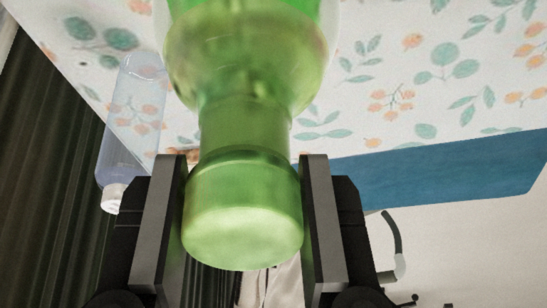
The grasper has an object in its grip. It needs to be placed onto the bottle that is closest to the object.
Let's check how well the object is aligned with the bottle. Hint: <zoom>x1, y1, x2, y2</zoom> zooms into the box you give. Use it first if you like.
<zoom>110, 100, 310, 300</zoom>
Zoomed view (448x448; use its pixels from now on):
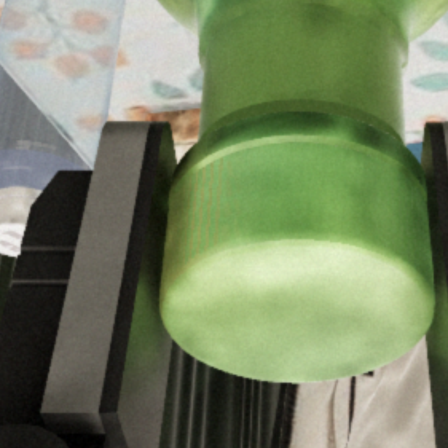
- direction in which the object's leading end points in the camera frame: [-0.03, -0.74, 0.67]
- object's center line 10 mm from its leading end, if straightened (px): (298, 274)
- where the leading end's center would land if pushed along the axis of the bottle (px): (301, 160)
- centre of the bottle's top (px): (302, 159)
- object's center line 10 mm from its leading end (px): (299, 267)
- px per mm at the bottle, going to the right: 8.3
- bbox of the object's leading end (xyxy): [170, 110, 428, 269]
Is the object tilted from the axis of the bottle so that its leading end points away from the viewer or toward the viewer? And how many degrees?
8.8° away
